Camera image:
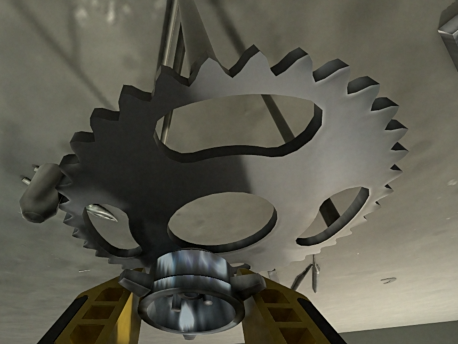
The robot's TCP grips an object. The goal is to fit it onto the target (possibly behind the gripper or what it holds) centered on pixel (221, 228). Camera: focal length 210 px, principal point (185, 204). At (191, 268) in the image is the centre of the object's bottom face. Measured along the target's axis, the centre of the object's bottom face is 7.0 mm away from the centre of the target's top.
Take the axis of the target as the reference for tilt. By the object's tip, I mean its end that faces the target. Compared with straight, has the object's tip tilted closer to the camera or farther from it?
Farther from the camera.
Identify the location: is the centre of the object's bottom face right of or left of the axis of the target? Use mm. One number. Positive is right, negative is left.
-20
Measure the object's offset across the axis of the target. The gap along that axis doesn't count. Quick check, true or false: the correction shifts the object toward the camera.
True
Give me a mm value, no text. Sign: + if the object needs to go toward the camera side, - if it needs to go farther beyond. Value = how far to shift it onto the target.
31
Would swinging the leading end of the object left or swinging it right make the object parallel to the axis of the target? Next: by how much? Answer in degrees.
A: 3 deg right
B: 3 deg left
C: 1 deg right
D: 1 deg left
B
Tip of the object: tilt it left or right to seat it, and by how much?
Left by 3°
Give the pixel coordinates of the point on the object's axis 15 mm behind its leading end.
(191, 290)
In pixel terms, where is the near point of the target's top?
(222, 55)
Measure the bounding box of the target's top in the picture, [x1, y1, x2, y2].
[55, 54, 406, 281]
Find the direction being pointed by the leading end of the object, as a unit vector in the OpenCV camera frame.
[0.04, -0.64, 0.77]
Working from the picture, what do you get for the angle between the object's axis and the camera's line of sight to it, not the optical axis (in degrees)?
56
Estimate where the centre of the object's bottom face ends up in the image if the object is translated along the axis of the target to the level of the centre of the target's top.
(190, 257)
